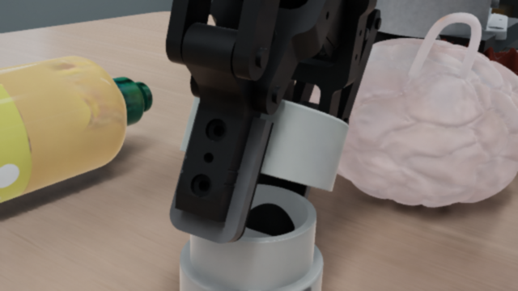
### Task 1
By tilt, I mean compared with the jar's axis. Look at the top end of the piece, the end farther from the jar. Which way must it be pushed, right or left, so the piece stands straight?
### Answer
Left
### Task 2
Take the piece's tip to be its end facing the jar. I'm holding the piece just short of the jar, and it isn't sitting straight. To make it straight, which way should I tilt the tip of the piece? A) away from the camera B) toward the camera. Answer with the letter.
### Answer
A
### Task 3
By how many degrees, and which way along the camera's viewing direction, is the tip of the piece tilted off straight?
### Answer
23° toward the camera
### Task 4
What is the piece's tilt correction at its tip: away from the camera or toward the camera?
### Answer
The tip needs 23° away from the camera.
